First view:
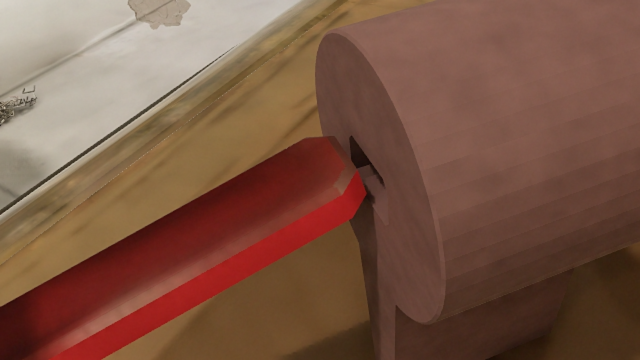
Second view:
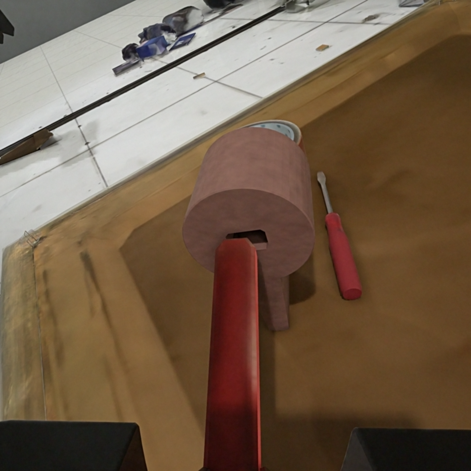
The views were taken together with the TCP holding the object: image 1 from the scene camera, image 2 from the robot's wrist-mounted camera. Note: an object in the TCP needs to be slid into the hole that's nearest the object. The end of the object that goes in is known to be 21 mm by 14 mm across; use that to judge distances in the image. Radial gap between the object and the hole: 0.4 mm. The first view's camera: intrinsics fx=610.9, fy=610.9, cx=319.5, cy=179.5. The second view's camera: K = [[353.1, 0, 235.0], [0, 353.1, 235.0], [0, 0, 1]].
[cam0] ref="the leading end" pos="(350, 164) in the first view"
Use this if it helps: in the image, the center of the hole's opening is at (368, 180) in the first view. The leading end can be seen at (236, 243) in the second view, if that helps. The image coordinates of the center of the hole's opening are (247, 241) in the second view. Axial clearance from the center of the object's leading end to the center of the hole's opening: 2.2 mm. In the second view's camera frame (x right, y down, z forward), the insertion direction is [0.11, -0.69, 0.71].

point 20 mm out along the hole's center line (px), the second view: (244, 269)
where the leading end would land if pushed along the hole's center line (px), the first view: (359, 162)
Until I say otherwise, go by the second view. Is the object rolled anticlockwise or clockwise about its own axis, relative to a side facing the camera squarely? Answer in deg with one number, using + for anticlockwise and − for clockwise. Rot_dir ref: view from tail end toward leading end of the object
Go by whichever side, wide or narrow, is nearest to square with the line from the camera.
9.8
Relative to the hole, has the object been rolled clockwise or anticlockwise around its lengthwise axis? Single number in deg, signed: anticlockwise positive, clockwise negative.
-7.7
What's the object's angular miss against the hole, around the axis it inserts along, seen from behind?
7.7 degrees clockwise
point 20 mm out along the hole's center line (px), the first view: (288, 206)
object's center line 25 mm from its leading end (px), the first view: (259, 214)
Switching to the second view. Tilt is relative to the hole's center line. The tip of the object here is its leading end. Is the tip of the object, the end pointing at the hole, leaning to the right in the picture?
No
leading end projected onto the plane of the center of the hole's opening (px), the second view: (237, 240)
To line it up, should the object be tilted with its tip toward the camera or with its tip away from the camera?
Tilt it 12.5° with its tip away from the camera.
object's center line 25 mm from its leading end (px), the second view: (235, 286)
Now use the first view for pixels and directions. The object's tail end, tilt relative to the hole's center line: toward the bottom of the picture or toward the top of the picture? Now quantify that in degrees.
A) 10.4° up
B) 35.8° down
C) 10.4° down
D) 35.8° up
C
